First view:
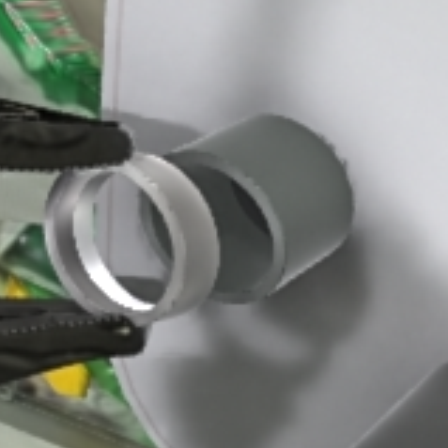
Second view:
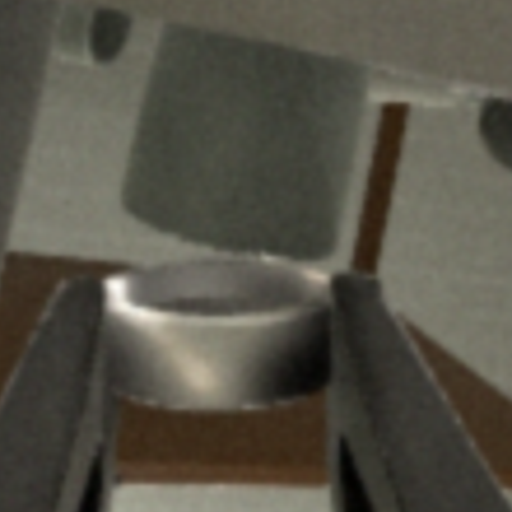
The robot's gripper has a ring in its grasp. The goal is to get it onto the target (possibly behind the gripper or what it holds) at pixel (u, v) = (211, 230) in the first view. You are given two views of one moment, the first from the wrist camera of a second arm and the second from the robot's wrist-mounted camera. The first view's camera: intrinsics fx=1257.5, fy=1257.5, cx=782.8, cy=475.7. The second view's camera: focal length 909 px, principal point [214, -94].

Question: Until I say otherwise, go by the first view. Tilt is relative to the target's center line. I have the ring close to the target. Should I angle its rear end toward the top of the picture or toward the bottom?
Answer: Bottom
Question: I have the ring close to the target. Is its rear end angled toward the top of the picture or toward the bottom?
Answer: Top
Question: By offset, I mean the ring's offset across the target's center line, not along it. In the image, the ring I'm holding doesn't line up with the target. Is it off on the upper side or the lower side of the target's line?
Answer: upper
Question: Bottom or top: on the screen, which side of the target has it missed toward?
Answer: top
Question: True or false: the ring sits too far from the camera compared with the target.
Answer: True
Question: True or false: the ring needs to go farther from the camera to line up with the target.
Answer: False
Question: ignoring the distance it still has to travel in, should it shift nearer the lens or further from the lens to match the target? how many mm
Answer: nearer the lens, 6.5 mm
